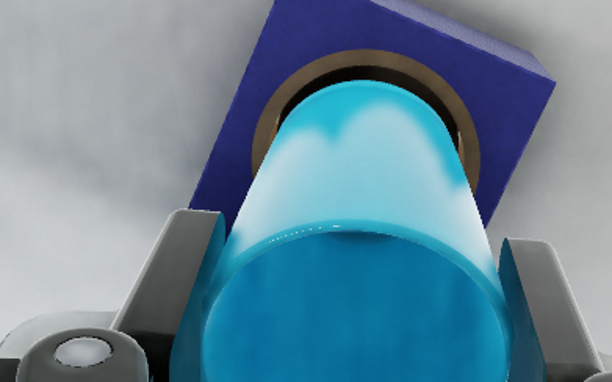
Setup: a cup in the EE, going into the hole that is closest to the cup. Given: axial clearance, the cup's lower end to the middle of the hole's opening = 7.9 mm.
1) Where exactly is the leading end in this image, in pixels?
(363,161)

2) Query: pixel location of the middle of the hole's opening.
(365,162)

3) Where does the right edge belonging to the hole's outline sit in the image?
(464,163)

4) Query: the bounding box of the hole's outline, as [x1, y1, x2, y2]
[267, 66, 463, 255]

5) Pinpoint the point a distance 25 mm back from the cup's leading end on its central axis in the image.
(359,239)

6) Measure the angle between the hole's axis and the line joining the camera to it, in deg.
15

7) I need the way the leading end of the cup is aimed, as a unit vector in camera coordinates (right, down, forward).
[0.04, -0.41, 0.91]

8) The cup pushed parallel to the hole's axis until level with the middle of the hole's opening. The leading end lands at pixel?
(364,149)

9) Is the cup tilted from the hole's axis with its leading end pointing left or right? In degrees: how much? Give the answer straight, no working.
0°

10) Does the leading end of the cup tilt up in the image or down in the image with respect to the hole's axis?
up

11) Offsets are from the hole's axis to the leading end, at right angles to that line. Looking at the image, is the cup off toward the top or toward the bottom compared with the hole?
It's off toward the top of the image.
